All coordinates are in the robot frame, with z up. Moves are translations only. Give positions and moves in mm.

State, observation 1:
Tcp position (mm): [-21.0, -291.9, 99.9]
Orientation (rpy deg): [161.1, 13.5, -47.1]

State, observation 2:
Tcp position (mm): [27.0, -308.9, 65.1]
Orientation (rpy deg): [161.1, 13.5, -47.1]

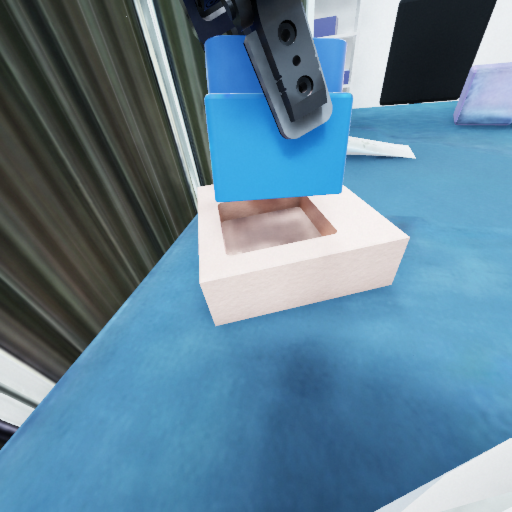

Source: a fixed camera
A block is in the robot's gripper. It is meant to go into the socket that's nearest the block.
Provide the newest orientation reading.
[161.1, 13.5, -47.1]

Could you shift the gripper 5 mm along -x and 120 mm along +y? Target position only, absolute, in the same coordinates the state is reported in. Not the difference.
[22.0, -188.9, 65.1]
